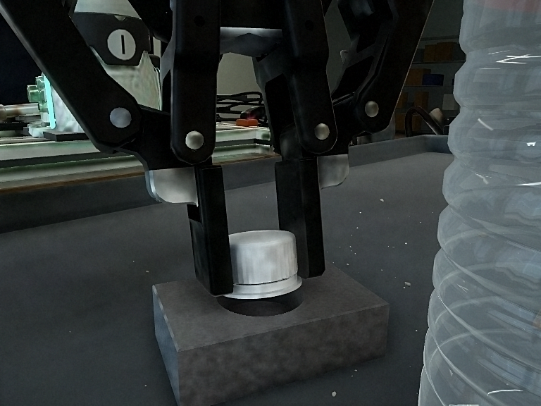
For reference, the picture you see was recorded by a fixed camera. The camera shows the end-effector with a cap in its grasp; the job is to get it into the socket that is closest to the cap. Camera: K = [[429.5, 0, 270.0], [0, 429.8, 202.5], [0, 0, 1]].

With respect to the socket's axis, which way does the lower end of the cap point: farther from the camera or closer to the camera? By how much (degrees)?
closer, 9 deg
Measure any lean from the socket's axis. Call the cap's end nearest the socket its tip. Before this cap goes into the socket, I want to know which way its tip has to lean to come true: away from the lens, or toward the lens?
Away from the lens
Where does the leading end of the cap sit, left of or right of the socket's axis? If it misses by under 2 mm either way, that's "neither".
neither
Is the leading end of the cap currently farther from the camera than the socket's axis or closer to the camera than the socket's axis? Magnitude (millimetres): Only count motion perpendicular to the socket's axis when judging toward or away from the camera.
closer, 0.7 mm
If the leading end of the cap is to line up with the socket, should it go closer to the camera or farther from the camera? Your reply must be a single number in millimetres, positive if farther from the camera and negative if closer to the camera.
+0.7
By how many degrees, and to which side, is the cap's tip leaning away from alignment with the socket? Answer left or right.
5 degrees, right
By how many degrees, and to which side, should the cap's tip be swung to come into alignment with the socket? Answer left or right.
5 degrees, left
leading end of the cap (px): (259, 286)
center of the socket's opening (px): (260, 294)
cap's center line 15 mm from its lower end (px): (255, 240)
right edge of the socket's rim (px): (304, 294)
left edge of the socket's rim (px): (216, 294)
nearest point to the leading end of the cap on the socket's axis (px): (260, 285)
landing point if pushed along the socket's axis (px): (259, 295)
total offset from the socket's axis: 0.8 mm
